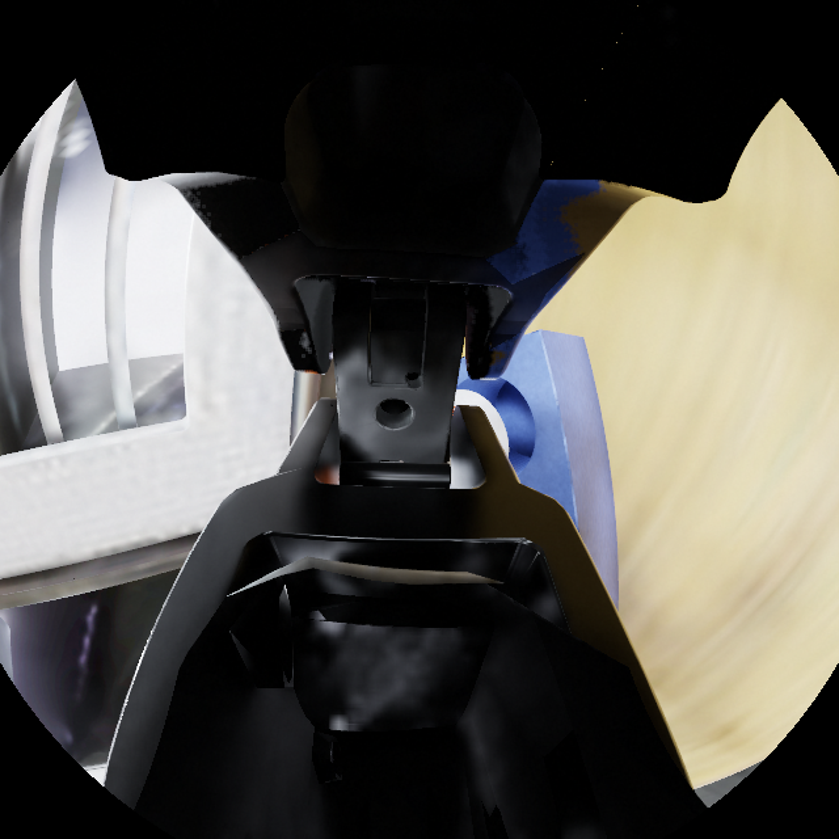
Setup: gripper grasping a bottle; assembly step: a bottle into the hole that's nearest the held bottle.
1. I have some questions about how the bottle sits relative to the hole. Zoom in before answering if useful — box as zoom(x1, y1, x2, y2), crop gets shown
zoom(370, 330, 610, 570)
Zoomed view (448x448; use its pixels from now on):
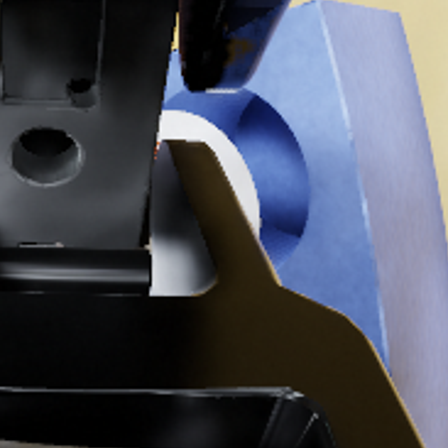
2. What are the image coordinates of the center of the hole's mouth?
[217, 185]
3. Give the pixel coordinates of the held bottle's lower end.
[181, 207]
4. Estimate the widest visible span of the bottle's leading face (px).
194 px
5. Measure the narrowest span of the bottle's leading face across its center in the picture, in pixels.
140 px
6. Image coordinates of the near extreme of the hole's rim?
[303, 155]
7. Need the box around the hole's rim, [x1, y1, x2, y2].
[140, 82, 309, 284]
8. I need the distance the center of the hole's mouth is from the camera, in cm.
11.8 cm
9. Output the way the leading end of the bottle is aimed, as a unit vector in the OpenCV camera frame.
[0.76, -0.16, 0.63]
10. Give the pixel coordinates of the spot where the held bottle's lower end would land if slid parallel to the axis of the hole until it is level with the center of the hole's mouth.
[213, 197]
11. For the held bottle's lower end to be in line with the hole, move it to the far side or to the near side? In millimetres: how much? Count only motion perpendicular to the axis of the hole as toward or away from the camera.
near side, 1.8 mm
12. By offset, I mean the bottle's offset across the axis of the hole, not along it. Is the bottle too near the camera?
No
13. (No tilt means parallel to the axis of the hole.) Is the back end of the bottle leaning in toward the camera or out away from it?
away
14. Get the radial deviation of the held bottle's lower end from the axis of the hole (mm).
2.6 mm
